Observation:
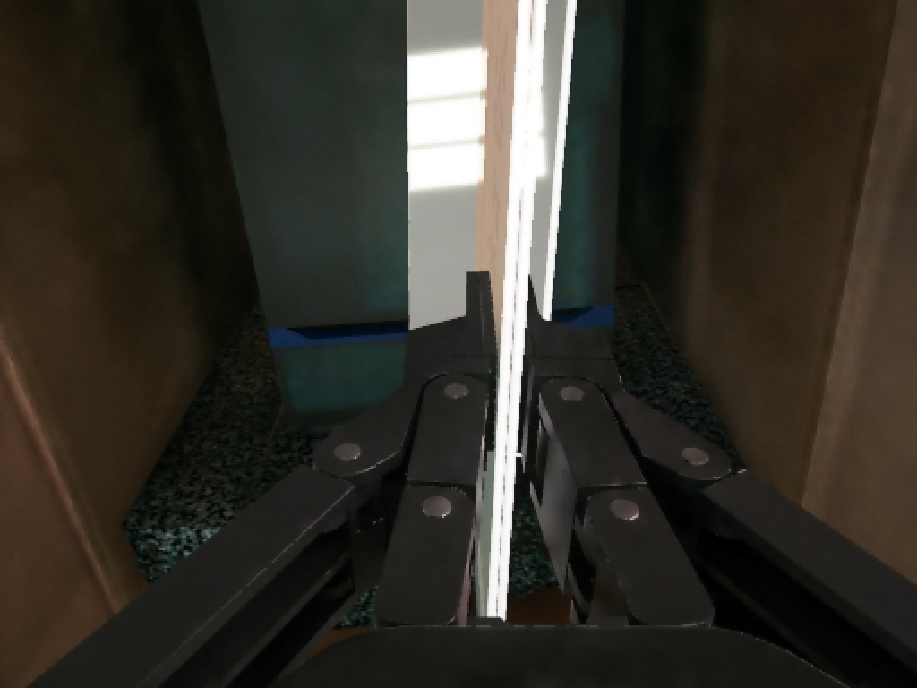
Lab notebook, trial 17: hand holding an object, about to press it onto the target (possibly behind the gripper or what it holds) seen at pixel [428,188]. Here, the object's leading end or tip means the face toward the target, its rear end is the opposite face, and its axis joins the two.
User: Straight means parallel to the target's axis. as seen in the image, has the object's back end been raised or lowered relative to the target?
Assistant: it's been raised.
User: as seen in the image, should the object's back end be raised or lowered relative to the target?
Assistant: it should be lowered.
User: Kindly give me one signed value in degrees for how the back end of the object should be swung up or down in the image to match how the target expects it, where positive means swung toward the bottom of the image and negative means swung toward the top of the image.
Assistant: +2°
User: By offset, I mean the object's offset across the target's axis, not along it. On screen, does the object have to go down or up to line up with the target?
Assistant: Down
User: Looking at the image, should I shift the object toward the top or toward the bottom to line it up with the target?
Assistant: Shift it toward the bottom of the image.
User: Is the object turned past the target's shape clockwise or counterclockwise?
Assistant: clockwise
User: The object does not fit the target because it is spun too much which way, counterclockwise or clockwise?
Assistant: clockwise
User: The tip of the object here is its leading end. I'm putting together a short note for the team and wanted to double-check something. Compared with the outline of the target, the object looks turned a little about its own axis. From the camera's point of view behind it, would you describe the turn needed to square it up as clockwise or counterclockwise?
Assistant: Counterclockwise
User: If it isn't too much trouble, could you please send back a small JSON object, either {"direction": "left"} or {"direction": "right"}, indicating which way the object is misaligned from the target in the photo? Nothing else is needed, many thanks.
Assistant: {"direction": "right"}
